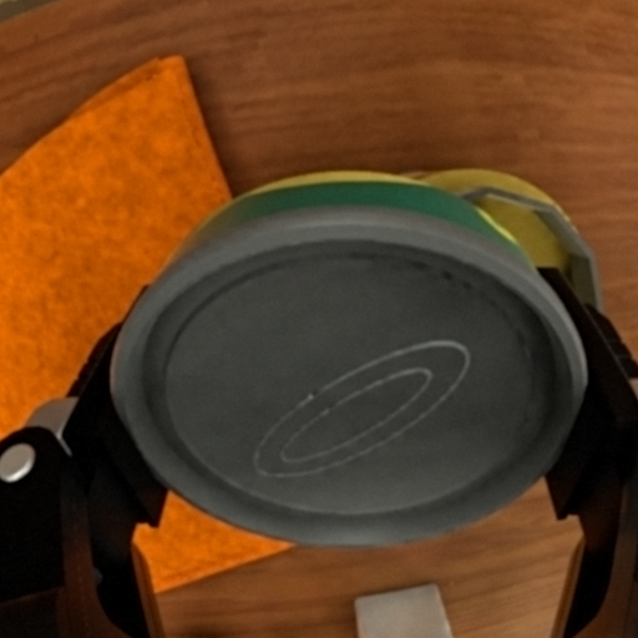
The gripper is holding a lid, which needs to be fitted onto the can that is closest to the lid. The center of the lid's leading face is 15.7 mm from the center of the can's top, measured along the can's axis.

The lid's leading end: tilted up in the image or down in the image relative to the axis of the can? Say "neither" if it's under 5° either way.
Up

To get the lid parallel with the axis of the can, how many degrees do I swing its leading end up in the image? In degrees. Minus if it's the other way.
-21

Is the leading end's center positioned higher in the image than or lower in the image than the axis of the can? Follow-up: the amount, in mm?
Lower, 0.5 mm

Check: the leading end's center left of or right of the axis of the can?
Left

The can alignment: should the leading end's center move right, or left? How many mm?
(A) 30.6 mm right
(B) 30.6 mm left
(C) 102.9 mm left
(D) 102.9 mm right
A

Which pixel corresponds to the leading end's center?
(348, 371)

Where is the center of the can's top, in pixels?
(491, 331)

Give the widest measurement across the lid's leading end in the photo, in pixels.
404 px

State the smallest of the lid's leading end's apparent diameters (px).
312 px

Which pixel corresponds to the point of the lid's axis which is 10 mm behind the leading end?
(348, 421)

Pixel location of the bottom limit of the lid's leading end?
(348, 485)

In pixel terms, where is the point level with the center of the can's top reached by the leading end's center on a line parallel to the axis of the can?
(336, 339)

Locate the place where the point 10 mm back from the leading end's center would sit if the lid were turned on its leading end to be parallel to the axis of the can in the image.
(359, 399)

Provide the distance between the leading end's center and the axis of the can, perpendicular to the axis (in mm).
30.6 mm
